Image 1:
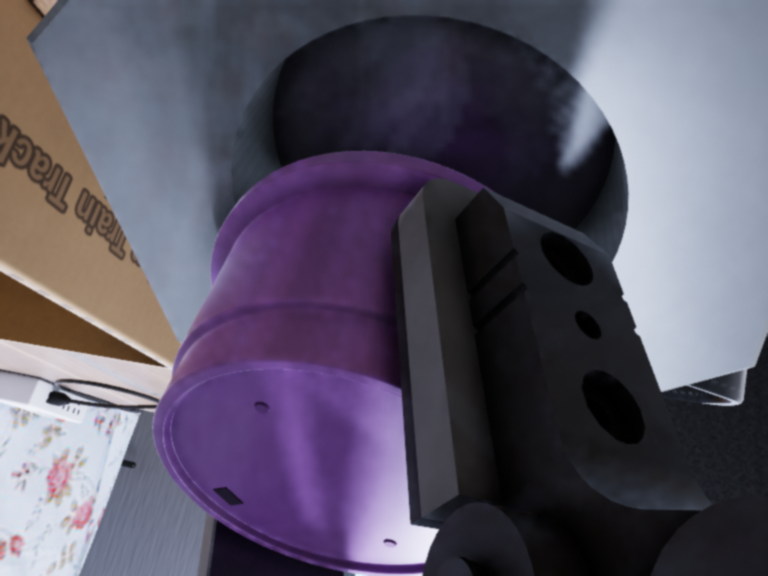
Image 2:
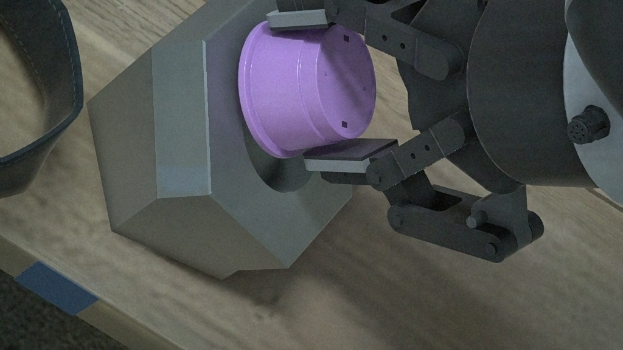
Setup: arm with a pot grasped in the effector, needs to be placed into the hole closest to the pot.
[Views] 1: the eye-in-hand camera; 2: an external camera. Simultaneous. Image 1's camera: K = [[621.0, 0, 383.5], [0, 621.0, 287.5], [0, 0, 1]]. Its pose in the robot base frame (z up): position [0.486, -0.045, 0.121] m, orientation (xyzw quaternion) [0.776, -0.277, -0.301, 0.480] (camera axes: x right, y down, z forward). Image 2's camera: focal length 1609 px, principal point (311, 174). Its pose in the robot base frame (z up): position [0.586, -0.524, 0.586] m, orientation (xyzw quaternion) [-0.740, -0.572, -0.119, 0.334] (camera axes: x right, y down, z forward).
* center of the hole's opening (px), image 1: (419, 217)
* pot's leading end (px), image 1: (384, 306)
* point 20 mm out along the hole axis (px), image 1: (397, 306)
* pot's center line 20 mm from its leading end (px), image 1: (356, 400)
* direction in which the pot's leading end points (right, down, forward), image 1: [0.20, -0.65, 0.73]
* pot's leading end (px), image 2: (277, 89)
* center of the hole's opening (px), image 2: (283, 122)
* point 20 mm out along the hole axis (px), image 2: (322, 118)
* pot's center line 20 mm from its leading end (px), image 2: (318, 84)
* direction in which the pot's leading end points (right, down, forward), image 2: [-0.84, 0.07, 0.53]
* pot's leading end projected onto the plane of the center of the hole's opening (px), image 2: (269, 90)
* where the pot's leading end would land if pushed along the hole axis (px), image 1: (389, 289)
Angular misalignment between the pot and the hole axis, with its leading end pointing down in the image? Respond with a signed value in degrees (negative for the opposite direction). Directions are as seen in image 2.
0
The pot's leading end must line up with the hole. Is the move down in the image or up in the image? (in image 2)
down
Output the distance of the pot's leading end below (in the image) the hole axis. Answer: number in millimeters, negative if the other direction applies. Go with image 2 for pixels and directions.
-14.2
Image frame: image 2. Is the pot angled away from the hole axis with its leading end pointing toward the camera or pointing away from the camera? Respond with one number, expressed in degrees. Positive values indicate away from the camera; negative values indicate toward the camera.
-1
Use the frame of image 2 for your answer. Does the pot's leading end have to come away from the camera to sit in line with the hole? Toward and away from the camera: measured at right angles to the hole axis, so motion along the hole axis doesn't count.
yes
